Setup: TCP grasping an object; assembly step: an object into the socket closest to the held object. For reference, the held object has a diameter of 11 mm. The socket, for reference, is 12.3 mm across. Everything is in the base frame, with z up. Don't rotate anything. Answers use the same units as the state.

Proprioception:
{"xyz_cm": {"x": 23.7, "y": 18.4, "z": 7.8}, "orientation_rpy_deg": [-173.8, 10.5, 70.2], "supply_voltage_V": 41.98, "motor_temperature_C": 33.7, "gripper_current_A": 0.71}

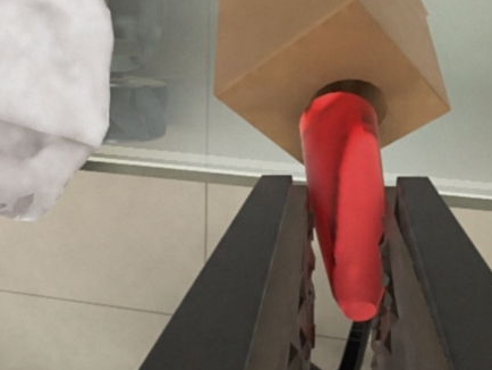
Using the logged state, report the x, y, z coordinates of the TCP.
{"x": 23.7, "y": 18.4, "z": 7.8}
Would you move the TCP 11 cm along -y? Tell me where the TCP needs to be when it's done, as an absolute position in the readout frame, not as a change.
{"x": 23.7, "y": 7.4, "z": 7.8}
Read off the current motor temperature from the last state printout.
33.7 C
